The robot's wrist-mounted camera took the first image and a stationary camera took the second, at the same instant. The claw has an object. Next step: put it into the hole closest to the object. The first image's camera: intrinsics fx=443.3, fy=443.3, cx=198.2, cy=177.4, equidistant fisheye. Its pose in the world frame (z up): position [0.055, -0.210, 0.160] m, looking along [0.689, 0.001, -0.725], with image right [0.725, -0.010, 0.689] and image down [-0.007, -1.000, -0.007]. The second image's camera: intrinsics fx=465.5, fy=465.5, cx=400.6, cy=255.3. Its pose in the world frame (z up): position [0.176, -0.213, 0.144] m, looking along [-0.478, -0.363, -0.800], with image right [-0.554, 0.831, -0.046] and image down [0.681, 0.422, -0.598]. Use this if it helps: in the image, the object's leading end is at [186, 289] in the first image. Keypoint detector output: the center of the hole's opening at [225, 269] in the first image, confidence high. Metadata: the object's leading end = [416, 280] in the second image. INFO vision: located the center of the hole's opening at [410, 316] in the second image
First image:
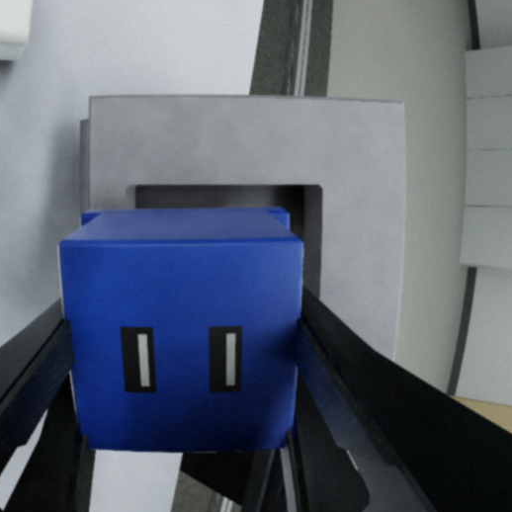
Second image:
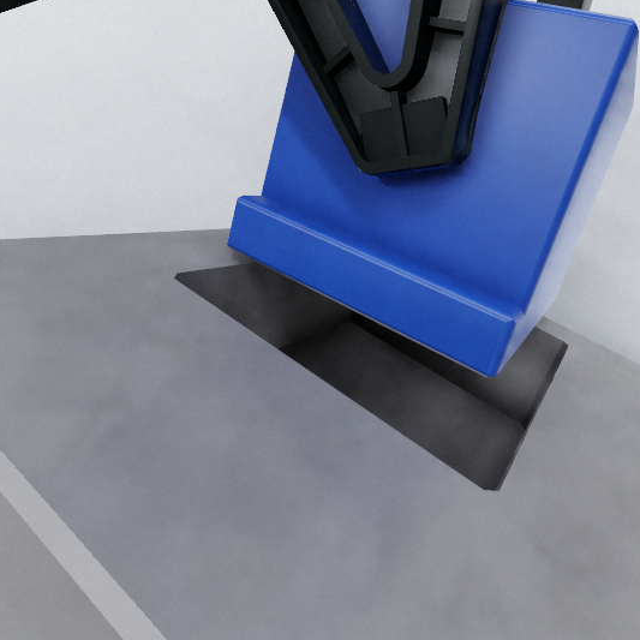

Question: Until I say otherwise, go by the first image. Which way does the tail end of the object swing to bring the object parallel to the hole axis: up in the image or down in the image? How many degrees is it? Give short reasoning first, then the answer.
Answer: Leading end at [186, 289]
30 mm back along its center line: [183, 331]
If it were straight, that would be at [184, 324]
The difference has a component of 7.9 px down in the image
At about 4.35 px/mm, that's 7.9 / 4.35 = 1.8 mm
Its tail end leans asin(1.8 / 30) = 3° that way, so its leading end points up in the image
So: up, 3°
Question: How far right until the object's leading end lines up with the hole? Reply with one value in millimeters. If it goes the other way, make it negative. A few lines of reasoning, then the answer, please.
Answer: Leading end at [186, 289], hole at [225, 269]
Gap along the axis ≈ 2.5 mm
Pushed straight in, it lands at [186, 287]
Its miss has a component of 38.9 px left
Scale that way ≈ 3.54 px/mm
Offset = 38.9 / 3.54 = 11.0 mm
So: 11.0
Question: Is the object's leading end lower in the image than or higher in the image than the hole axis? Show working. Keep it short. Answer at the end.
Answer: Leading end at [186, 289], hole at [225, 269]
Gap along the axis ≈ 2.5 mm
Pushed straight in, it lands at [186, 287]
Its miss has a component of 17.8 px down in the image
Scale that way ≈ 3.42 px/mm
Offset = 17.8 / 3.42 = 5.2 mm
So: lower
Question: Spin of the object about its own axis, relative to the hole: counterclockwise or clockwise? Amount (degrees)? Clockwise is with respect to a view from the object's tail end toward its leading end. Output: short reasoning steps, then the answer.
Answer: Across its leading end, its midline runs from [91, 288] to [282, 286]
Matched to the hole, that would run from [91, 287] to [282, 288]
So it's rolled about 1° counterclockwise
So: counterclockwise, 1°
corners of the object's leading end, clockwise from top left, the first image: [86, 208], [283, 206], [279, 359], [97, 360]
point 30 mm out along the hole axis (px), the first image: [235, 297]
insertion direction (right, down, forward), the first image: [-0.01, 0.00, 1.00]
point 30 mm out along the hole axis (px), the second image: [480, 142]
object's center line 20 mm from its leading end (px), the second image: [450, 178]
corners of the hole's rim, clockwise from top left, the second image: [168, 274], [376, 245], [569, 344], [495, 498]
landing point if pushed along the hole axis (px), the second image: [412, 291]
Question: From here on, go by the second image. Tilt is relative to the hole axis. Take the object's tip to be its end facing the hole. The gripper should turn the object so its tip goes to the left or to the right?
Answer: So the tip goes to the left.
